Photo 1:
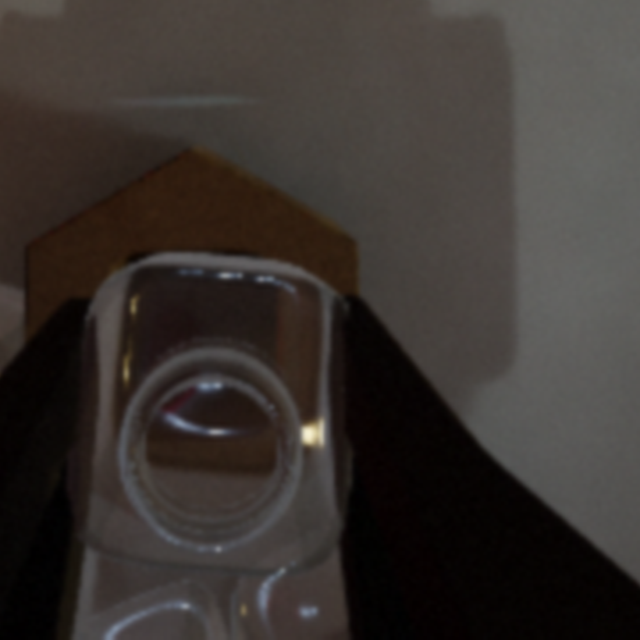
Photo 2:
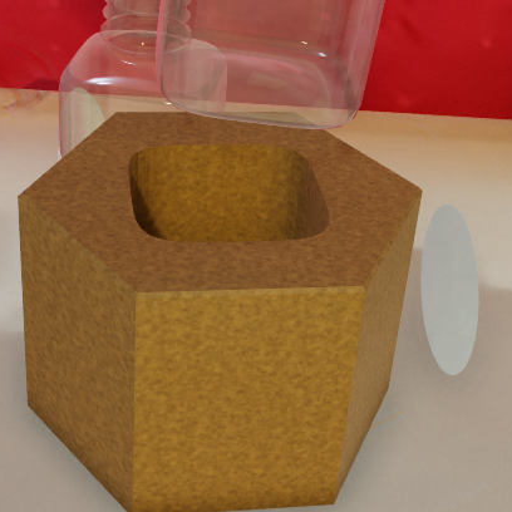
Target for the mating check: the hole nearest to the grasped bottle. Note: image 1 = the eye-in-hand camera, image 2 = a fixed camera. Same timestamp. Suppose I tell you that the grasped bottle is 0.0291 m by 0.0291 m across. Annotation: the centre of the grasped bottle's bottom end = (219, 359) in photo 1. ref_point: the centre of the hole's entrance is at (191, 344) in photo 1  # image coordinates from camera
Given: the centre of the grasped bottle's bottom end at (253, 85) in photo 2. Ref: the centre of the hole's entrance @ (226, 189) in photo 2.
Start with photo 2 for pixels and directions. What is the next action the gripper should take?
Tilt the grasped bottle's tail end 5° to the left, pivoting on its leading end. Twist it 6° anticlockwise, as seen from its tail end. Shift the grasped bottle 2.9 mm to the left and 4.6 mm further from the camera. Then push it straight in.
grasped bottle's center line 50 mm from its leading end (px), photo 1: (212, 435)
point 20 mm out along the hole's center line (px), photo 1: (184, 374)
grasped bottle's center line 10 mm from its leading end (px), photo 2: (264, 20)
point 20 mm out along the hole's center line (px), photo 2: (234, 72)
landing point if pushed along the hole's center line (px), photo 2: (244, 206)
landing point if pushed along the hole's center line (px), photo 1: (222, 330)
